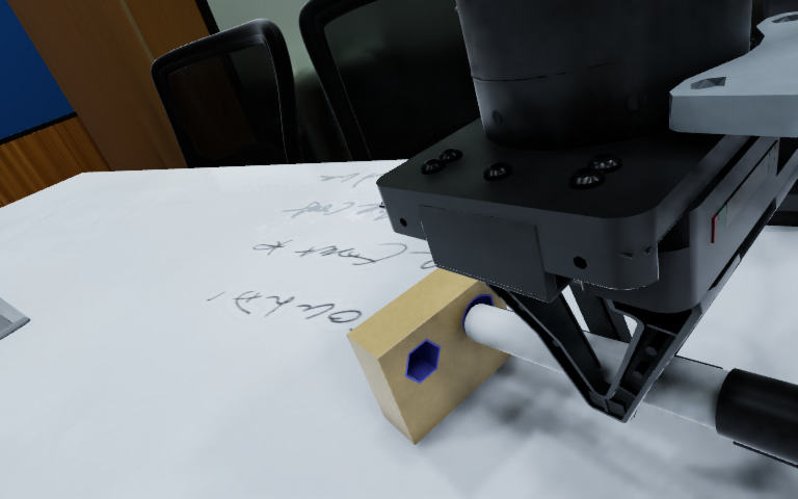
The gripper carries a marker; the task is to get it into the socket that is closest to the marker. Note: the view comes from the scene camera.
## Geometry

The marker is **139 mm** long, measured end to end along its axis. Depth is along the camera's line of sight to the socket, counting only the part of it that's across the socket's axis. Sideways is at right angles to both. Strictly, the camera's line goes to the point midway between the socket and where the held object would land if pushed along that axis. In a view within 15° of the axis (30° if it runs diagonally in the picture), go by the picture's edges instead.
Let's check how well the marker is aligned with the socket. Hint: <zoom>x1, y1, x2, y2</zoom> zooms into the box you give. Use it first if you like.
<zoom>430, 270, 560, 400</zoom>
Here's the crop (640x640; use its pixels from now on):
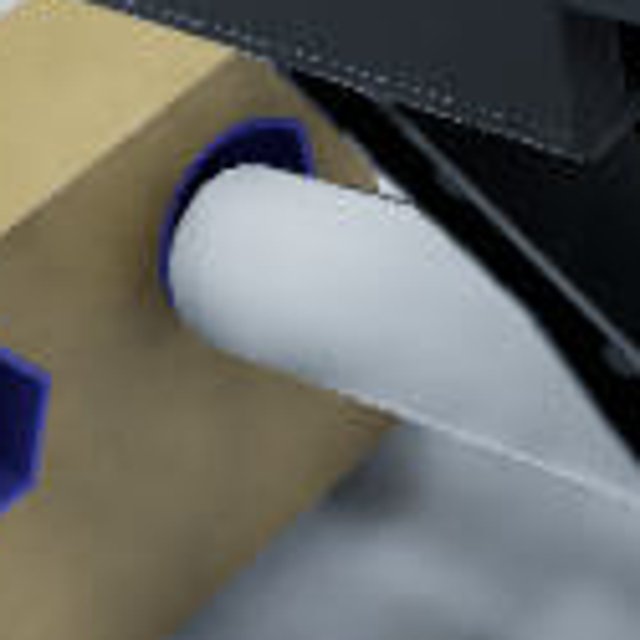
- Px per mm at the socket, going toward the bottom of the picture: 10.7
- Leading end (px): (226, 251)
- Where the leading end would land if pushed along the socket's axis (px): (207, 242)
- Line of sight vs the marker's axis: 49 degrees
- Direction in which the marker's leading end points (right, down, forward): [-0.60, -0.11, 0.79]

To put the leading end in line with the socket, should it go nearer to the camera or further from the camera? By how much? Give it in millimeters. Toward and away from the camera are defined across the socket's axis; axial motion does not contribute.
3.2 mm further
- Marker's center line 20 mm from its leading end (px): (400, 307)

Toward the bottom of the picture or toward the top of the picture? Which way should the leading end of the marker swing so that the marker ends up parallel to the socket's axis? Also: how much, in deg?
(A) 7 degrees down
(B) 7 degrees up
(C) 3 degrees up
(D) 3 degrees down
B
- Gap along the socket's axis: 2.5 mm
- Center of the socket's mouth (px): (242, 219)
